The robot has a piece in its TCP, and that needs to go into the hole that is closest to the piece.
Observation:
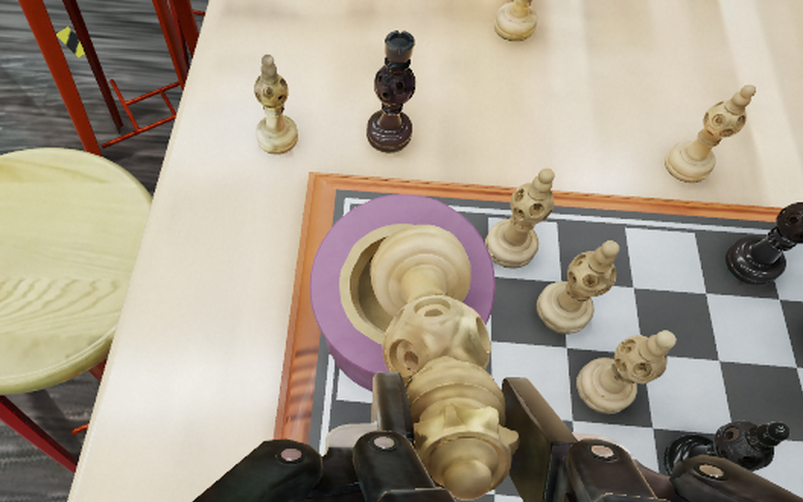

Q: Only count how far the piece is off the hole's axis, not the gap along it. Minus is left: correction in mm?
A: -8.7 mm
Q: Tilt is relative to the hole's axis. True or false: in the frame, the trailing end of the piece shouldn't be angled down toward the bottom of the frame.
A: True
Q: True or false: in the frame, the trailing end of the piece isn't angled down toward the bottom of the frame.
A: False
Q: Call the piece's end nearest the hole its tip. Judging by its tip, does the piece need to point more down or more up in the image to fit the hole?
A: down
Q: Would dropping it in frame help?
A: Yes
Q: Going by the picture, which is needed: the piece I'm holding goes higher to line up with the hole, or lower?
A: lower
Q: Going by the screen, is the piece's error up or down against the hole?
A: The error is up on the screen.
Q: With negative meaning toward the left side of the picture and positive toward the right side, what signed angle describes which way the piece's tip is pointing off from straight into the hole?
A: -9.1°
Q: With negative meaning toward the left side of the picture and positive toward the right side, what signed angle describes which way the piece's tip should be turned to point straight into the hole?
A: +9.1°
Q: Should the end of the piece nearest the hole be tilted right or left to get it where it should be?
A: right
